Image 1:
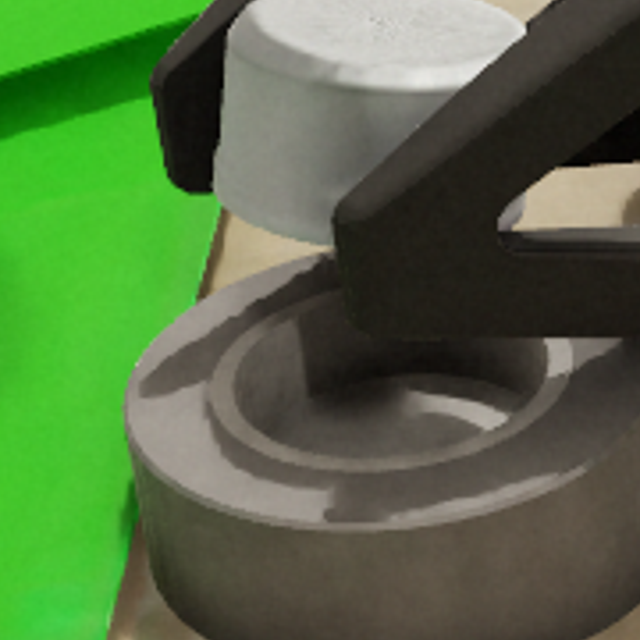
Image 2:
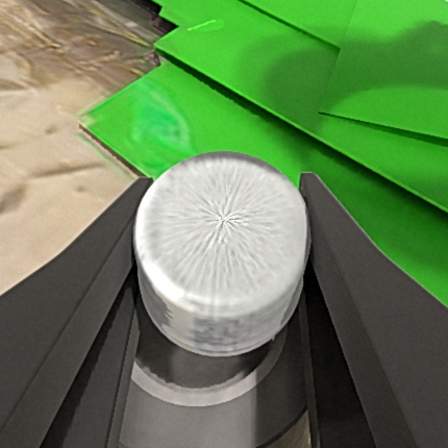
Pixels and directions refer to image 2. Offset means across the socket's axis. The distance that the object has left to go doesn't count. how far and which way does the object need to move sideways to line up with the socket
4 mm left
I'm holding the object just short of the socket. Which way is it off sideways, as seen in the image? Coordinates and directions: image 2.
Right.
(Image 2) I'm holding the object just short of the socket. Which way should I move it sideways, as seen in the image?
Left.
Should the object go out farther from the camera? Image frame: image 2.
Yes
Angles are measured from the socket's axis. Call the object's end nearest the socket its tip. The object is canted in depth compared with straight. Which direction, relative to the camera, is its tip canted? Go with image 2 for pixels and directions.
Away from the camera
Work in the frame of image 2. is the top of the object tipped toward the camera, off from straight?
yes
